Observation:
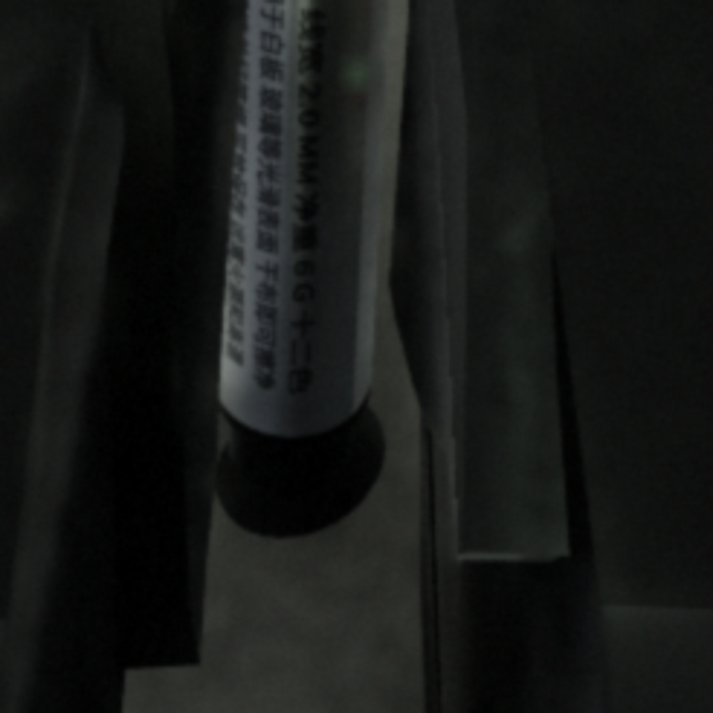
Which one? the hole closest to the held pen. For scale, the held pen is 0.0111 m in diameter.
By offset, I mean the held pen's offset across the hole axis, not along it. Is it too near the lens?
Yes
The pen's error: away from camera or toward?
Toward the camera.
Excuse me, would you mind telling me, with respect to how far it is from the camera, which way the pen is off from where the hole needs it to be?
Too near the camera
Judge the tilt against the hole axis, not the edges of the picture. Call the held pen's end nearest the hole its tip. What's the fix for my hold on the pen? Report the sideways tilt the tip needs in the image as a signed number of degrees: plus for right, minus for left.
16°
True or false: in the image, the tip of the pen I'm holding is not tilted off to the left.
False
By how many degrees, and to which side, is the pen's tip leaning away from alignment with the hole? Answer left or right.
16 degrees, left
